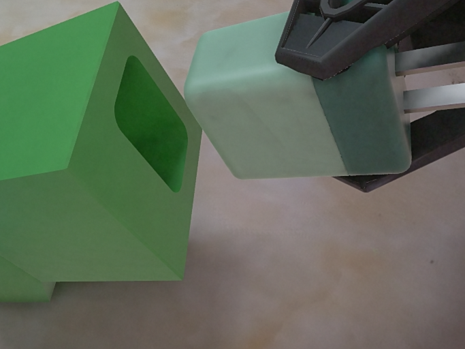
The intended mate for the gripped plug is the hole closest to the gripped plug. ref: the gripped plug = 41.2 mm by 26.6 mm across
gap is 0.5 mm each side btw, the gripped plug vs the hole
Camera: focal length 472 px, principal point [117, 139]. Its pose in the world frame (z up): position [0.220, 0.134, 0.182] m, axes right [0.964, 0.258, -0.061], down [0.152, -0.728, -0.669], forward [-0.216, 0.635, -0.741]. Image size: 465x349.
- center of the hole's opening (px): [155, 126]
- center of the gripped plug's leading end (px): [217, 109]
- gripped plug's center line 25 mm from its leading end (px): [307, 97]
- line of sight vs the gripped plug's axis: 66 degrees
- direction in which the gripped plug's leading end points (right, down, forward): [-0.80, 0.09, 0.59]
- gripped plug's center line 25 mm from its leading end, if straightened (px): [307, 90]
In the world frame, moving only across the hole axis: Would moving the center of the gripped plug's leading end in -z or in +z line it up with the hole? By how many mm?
0.0 mm
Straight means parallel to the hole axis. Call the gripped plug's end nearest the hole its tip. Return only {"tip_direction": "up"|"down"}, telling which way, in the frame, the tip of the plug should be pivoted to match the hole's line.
{"tip_direction": "down"}
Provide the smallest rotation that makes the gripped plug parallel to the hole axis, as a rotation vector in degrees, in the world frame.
[-3, 0, 5]
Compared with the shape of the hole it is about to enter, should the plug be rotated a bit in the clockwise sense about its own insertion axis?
No
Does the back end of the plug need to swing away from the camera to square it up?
Yes
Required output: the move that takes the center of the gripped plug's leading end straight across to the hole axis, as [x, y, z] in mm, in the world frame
[0.0, -1.6, 0.0]
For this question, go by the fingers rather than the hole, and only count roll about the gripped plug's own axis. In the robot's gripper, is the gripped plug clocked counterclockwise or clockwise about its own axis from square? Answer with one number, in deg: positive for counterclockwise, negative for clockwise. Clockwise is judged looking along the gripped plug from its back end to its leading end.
0
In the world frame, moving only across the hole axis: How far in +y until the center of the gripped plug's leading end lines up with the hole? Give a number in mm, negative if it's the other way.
-1.6
